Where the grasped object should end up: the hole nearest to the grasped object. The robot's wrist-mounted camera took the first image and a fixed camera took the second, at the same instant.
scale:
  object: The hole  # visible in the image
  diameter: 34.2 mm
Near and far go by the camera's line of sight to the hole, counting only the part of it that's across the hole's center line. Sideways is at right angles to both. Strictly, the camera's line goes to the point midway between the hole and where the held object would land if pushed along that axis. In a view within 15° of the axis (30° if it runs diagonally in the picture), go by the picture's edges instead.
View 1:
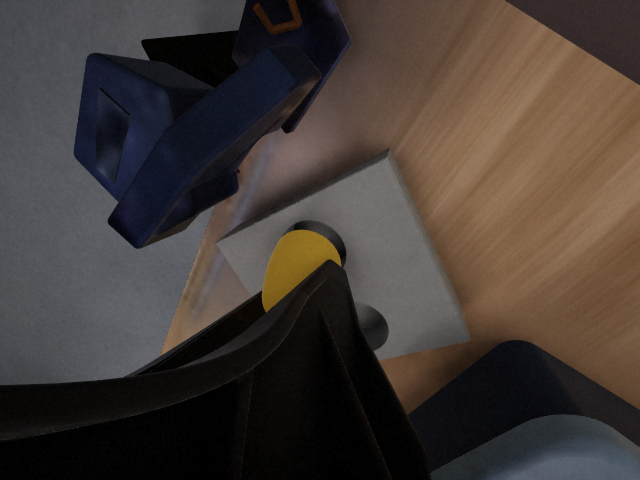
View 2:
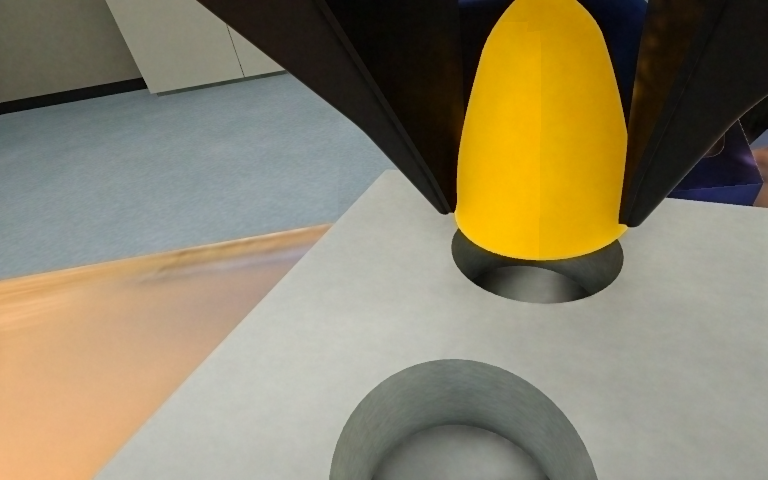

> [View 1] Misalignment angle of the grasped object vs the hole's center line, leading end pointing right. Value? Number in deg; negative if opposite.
1
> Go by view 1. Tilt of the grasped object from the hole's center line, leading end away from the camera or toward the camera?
toward
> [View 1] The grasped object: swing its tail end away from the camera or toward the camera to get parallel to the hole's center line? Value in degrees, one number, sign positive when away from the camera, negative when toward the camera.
-4
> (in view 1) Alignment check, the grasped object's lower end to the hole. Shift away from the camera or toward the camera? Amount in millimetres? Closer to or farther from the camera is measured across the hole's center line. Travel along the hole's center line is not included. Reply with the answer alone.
0 mm
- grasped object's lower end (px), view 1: (307, 260)
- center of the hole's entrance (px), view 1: (312, 252)
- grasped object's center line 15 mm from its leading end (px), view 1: (296, 278)
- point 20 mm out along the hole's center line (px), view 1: (300, 272)
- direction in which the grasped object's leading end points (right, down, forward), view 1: [0.29, -0.45, 0.84]
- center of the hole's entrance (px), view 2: (532, 245)
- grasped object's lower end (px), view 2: (537, 208)
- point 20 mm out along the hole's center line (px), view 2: (540, 160)
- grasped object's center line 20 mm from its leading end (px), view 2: (538, 111)
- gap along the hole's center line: 9 mm
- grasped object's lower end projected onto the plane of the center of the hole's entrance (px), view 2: (534, 244)
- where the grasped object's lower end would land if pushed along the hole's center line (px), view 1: (313, 251)
